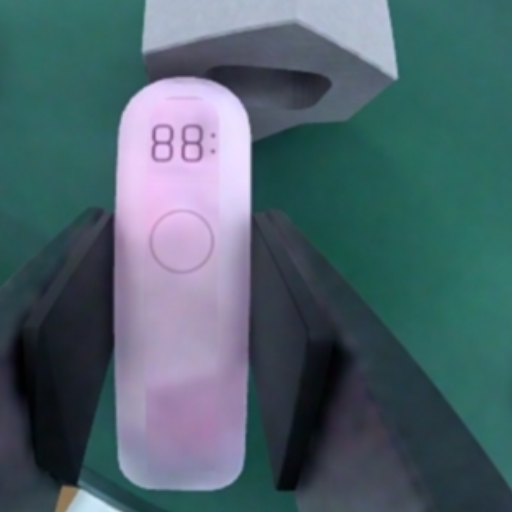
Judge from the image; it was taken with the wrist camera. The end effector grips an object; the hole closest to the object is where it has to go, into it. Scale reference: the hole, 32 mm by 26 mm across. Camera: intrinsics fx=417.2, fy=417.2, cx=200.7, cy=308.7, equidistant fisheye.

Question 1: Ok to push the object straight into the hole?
Not yet. Swing the object's rear end 2° away from the camera, pivoting on its leading end. Shift the object 19.5 mm right and 3.8 mm away from the camera. Then push it straight in.
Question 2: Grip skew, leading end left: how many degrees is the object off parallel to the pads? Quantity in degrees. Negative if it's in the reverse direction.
0
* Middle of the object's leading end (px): (186, 89)
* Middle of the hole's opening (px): (263, 89)
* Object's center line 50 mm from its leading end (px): (182, 290)
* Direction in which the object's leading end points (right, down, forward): [0.01, -1.00, -0.07]
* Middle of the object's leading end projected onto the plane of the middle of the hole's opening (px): (186, 82)
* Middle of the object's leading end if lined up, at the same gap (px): (263, 96)
